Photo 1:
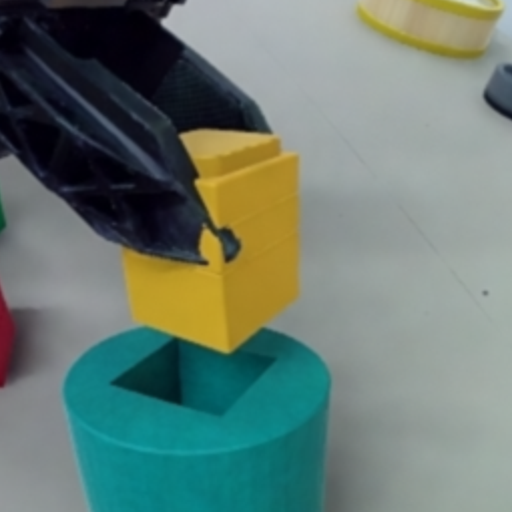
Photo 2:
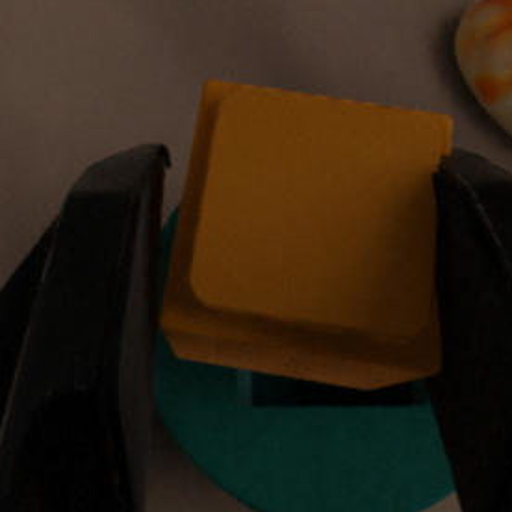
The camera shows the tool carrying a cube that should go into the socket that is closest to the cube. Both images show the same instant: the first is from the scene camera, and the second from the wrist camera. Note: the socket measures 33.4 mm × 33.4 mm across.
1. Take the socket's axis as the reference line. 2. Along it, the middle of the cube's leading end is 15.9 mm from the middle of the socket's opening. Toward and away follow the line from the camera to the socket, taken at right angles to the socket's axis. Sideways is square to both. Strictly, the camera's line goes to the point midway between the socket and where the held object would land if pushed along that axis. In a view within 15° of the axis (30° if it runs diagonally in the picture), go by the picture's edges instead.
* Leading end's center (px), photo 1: [216, 307]
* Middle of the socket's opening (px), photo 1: [195, 370]
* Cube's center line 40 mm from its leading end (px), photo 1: [206, 153]
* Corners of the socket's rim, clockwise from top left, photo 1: [107, 383], [177, 335], [278, 358], [221, 417]
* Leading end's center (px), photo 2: [285, 275]
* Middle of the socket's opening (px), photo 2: [326, 309]
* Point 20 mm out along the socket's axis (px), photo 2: [324, 289]
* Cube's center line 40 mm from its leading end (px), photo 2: [315, 210]
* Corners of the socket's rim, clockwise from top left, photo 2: [235, 225], [409, 219], [428, 405], [236, 406]
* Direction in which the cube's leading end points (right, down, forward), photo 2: [-0.01, 0.38, 0.93]
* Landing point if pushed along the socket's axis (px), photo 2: [290, 293]
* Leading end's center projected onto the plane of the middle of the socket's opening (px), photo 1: [217, 363]
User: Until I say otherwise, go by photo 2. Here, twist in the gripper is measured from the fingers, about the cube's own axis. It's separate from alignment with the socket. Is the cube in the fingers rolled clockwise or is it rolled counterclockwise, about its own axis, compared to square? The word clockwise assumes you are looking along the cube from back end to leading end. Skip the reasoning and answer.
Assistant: Clockwise
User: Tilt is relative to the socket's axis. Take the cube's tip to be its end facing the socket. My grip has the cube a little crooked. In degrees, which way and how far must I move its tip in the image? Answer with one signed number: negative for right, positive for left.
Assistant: -9°
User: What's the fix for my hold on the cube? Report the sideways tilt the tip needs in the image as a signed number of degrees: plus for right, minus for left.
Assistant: 9°
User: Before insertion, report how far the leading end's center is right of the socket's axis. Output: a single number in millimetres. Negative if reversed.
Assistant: -6.4
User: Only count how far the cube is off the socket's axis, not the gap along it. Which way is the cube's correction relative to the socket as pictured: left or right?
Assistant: Right
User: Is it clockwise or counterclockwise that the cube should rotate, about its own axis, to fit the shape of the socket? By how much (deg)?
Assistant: Counterclockwise, 9°
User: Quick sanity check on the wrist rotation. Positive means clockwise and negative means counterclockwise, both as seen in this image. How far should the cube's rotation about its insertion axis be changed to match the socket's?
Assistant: -9°
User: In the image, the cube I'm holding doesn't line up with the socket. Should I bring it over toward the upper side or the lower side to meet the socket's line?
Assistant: lower
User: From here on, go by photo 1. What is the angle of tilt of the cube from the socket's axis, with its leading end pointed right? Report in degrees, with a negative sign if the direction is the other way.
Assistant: +5
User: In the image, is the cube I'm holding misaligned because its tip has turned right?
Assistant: Yes
